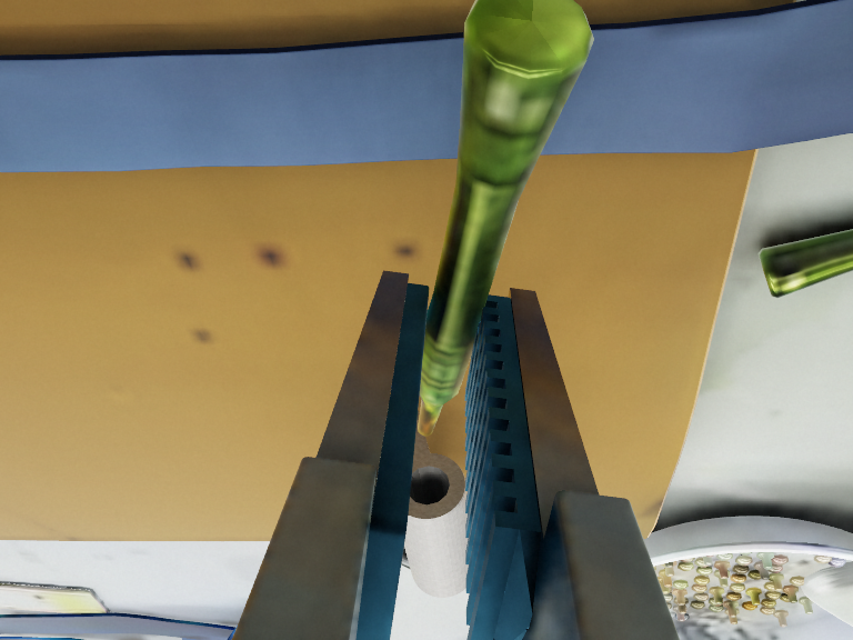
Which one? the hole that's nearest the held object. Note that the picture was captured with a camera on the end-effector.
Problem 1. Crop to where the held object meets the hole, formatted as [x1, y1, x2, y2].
[240, 270, 490, 520]
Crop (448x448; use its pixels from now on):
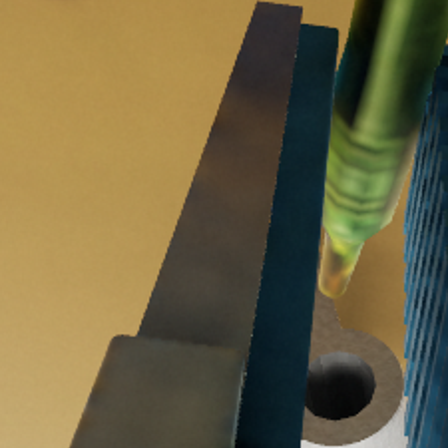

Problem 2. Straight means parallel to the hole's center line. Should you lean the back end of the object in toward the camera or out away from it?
away

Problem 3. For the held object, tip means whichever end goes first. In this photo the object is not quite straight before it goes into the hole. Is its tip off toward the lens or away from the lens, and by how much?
Away from the lens, 17°

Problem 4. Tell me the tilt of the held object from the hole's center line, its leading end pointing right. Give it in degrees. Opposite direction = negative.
-8

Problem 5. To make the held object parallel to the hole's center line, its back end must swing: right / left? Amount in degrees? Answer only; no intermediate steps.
Left, 8 deg

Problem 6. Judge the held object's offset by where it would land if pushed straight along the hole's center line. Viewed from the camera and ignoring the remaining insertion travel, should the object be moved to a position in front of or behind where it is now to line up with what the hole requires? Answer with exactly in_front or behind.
in_front

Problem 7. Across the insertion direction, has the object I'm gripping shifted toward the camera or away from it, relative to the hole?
It has shifted away from the camera.
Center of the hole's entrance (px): (337, 385)
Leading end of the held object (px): (332, 283)
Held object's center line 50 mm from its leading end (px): (387, 75)
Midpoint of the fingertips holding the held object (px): (378, 120)
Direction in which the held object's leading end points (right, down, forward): [-0.08, 0.45, 0.89]
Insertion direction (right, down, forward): [0.10, 0.67, 0.73]
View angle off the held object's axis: 19 deg
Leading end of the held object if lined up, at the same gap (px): (324, 316)
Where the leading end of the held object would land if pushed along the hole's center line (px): (345, 353)
